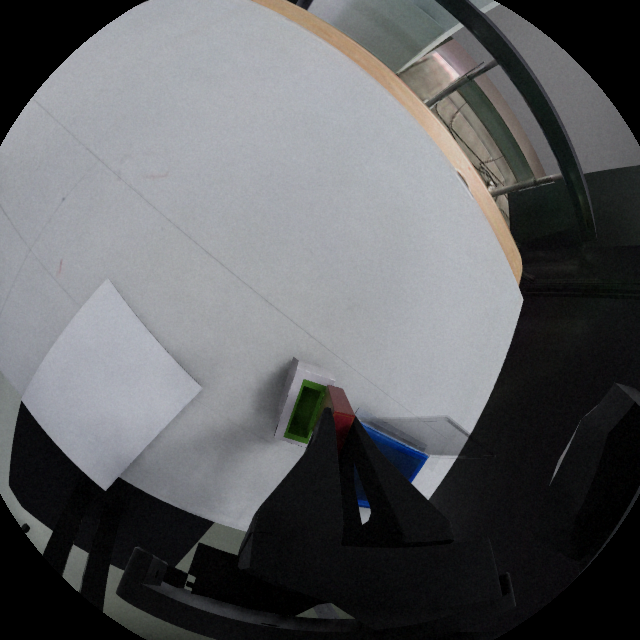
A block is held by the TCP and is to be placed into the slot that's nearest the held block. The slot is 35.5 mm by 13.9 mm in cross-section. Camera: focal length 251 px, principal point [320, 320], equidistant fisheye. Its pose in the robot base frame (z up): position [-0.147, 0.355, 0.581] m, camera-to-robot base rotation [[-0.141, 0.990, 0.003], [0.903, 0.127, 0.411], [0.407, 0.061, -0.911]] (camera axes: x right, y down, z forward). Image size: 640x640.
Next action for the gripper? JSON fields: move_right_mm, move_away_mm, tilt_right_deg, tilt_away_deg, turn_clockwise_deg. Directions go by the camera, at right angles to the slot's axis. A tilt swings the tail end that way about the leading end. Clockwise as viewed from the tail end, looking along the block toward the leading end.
{"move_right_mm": -14.1, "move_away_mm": 4.2, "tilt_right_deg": -1, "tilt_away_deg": -1, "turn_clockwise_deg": 2}
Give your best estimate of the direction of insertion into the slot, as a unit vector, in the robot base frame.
[-0.01, 0.37, -0.93]
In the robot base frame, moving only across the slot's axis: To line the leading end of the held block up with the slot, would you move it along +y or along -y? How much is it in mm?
12 mm -y
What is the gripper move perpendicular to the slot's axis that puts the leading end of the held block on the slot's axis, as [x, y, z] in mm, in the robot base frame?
[6.9, -12.0, -5.0]
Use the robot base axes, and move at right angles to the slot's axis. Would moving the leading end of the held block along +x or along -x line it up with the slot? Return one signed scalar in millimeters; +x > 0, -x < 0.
+7
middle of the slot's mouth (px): [305, 413]
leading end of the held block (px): [327, 408]
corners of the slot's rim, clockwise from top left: [303, 385], [324, 392], [307, 438], [287, 432]
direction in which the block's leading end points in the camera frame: [-0.05, -0.04, 1.00]
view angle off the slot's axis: 23°
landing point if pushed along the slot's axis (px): [326, 406]
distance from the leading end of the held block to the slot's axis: 15 mm
